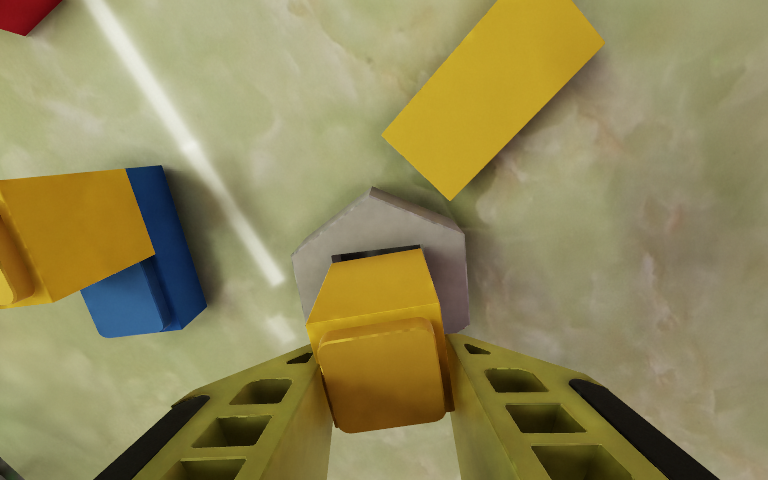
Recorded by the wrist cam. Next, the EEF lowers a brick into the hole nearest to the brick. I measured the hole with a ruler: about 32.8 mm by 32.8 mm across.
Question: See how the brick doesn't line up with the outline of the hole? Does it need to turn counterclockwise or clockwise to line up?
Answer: clockwise
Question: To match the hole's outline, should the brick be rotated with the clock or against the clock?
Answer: with
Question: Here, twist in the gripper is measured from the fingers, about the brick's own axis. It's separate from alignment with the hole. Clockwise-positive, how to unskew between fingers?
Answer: +7°
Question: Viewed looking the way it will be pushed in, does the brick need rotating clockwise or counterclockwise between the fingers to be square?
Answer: clockwise
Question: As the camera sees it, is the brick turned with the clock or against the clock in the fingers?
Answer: against
